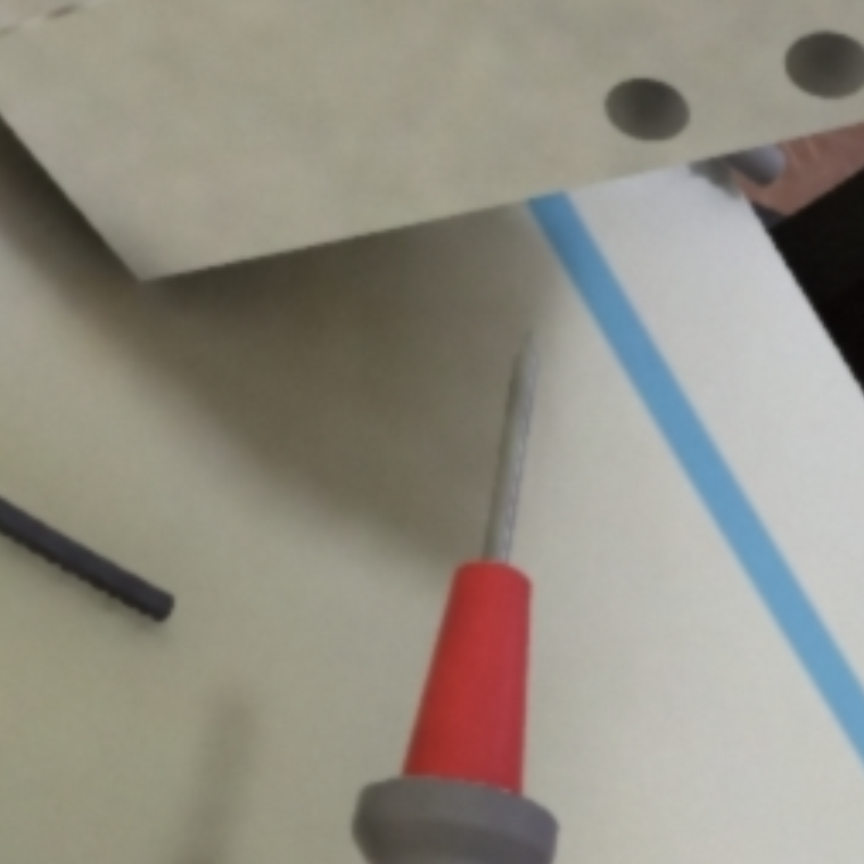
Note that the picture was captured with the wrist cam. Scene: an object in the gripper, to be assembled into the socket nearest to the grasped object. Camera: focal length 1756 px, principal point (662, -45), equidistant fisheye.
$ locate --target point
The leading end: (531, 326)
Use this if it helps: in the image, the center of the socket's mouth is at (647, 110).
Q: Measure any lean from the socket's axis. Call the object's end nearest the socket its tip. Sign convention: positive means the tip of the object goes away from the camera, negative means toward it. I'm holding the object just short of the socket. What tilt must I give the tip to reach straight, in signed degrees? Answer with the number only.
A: 4.5

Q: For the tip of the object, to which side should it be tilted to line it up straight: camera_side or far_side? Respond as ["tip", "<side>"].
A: ["tip", "far_side"]

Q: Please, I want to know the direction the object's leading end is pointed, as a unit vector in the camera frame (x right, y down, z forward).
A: [0.09, -0.69, 0.72]

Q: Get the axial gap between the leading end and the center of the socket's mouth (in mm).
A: 25 mm

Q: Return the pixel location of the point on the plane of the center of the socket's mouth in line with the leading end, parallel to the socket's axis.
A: (587, 113)
